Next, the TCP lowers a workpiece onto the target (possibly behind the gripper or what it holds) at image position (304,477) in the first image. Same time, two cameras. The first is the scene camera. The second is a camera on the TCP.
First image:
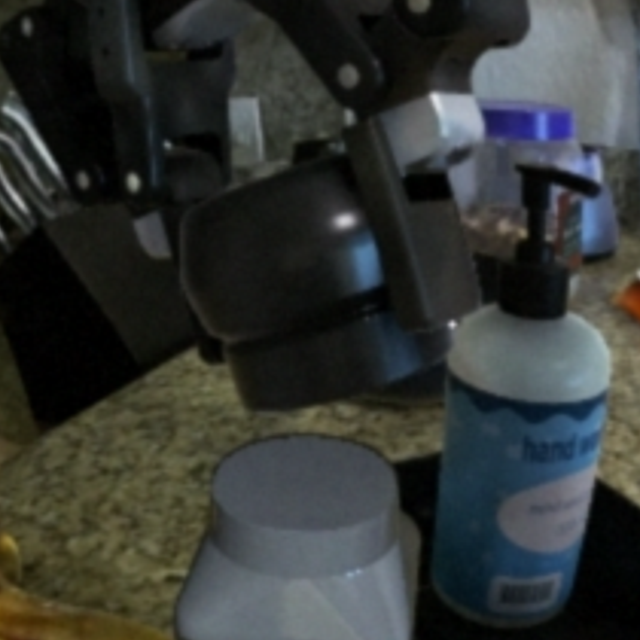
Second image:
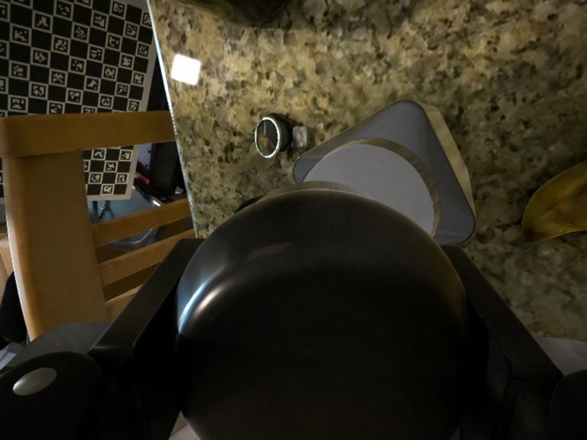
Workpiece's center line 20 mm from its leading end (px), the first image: (317, 280)
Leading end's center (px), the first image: (348, 372)
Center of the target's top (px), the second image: (359, 216)
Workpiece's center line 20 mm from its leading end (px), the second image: (316, 312)
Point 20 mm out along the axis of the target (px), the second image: (340, 236)
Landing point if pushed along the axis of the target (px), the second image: (341, 243)
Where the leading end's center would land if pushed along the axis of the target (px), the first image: (347, 467)
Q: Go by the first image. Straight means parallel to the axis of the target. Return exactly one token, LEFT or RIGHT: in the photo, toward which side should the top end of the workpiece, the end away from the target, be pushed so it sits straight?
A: RIGHT
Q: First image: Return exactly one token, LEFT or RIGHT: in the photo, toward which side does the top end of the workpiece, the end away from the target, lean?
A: LEFT
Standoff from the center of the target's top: 22.5 mm
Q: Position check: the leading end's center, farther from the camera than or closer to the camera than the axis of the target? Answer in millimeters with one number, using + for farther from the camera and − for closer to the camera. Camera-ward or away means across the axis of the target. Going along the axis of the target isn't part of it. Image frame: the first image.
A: +4.5
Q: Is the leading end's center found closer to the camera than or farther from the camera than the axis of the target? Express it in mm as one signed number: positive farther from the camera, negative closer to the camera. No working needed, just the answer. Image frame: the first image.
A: +4.5
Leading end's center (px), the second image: (316, 271)
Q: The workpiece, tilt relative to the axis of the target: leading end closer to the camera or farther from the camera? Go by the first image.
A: Closer
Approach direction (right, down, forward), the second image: [0.40, -0.26, 0.88]
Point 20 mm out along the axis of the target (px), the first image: (302, 393)
